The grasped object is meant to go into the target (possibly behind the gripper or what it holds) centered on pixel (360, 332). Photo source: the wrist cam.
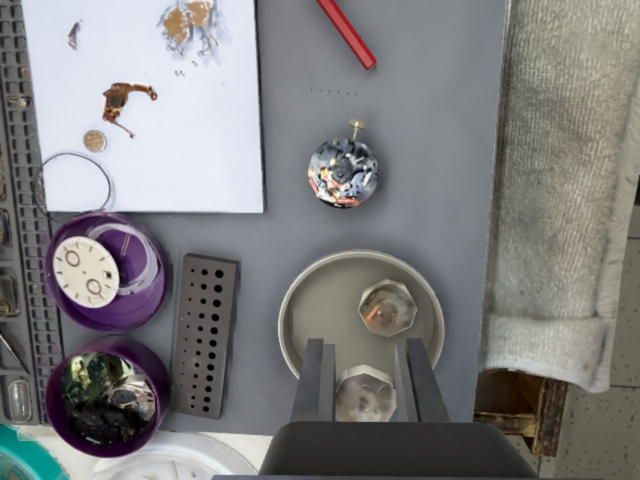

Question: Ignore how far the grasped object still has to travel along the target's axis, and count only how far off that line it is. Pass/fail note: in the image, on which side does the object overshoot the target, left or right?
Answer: Right
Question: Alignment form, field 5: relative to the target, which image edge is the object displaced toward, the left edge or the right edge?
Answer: Right edge
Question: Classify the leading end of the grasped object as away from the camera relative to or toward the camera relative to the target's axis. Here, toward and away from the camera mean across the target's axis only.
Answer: Toward
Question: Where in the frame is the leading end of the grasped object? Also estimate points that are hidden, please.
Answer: (364, 393)
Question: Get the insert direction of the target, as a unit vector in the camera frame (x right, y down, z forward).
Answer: [0.07, -0.21, 0.98]
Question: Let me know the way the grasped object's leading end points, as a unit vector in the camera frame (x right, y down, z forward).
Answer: [0.05, -0.28, 0.96]
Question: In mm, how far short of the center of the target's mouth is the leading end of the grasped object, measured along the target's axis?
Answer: 68.9 mm
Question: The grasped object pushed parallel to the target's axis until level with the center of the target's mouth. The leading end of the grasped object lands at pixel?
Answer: (361, 308)
